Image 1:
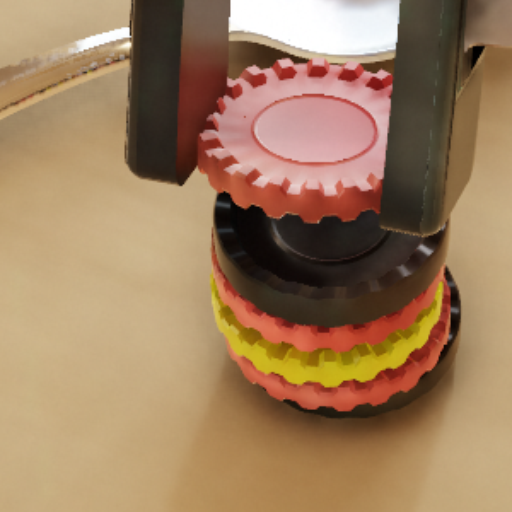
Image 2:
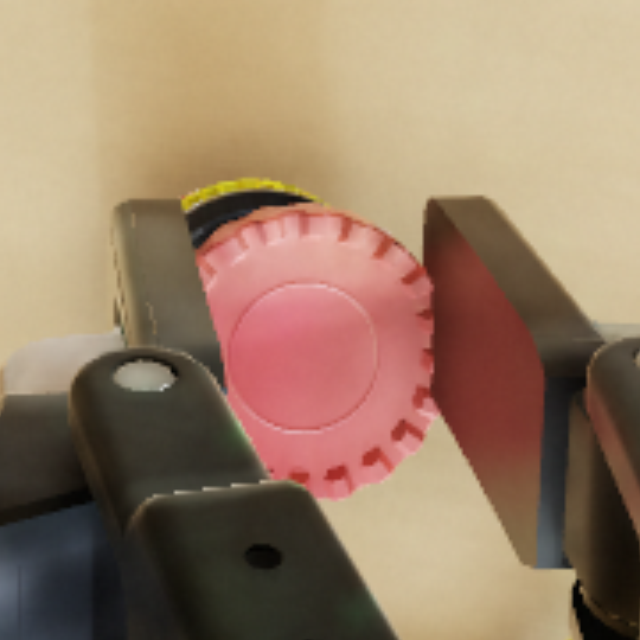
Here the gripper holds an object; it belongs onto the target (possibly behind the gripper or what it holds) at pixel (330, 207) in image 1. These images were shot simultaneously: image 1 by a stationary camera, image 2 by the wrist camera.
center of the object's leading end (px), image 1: (314, 154)
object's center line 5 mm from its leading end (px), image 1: (315, 122)
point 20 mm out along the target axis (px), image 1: (327, 107)
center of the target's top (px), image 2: (264, 327)
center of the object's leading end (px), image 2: (297, 344)
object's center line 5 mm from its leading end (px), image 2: (306, 359)
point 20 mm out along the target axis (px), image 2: (291, 338)
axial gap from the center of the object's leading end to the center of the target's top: 8.6 mm
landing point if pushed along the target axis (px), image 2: (285, 339)
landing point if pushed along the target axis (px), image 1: (316, 196)
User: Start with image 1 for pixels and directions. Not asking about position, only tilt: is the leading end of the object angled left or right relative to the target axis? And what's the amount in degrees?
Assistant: 4 deg left
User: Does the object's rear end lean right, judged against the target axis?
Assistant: yes
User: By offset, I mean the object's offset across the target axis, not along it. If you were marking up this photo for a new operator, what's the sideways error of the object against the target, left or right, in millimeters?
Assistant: Left, 1.9 mm
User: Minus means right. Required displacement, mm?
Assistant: -1.9 mm
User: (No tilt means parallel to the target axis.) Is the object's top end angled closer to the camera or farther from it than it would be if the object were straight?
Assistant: It's angled farther from the camera.
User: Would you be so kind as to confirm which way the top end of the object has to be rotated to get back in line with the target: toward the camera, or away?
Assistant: Toward
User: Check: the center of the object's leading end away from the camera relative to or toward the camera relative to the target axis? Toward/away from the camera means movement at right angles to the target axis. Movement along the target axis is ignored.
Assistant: away
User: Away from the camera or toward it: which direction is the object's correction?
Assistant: Toward the camera.
